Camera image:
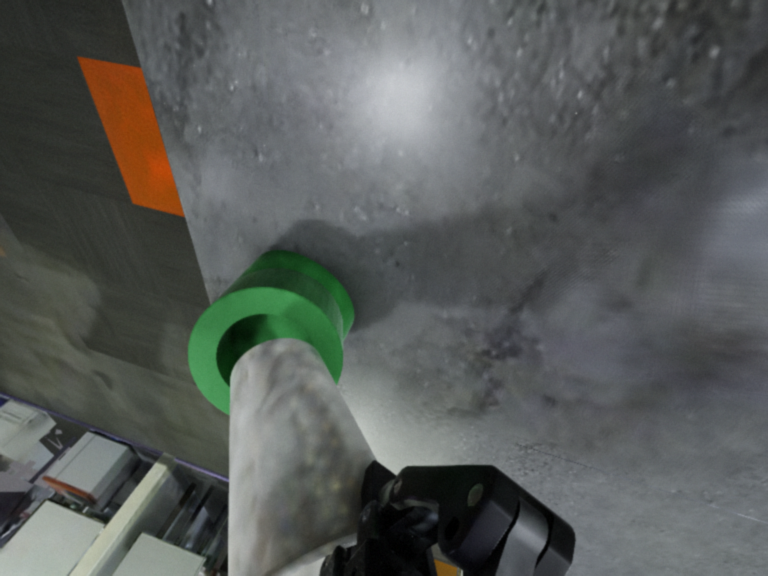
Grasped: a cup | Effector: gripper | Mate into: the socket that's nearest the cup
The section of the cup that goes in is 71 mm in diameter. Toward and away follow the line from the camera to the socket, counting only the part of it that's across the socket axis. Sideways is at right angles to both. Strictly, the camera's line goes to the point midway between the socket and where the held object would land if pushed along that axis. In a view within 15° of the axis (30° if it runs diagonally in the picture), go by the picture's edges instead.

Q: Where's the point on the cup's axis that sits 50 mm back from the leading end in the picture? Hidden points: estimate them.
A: (291, 425)
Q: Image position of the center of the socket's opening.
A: (267, 359)
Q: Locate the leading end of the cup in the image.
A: (277, 372)
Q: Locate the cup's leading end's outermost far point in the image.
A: (262, 404)
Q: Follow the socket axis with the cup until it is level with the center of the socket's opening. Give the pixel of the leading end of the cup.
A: (281, 360)
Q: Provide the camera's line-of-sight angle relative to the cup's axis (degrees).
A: 44°
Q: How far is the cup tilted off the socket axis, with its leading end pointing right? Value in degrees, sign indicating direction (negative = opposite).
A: -22
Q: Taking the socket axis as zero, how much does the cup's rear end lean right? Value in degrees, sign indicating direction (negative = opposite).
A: 22
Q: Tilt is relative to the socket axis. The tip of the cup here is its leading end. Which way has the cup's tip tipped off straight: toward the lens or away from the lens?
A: Toward the lens, by 8°.
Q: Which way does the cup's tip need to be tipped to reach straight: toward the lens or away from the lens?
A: Away from the lens, by 8°.
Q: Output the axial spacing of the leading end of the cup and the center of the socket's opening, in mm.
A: 18 mm
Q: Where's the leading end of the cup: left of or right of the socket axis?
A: right
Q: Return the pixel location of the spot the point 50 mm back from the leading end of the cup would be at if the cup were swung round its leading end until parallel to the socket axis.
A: (264, 412)
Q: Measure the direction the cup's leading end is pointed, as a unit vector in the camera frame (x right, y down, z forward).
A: [-0.39, -0.51, 0.77]
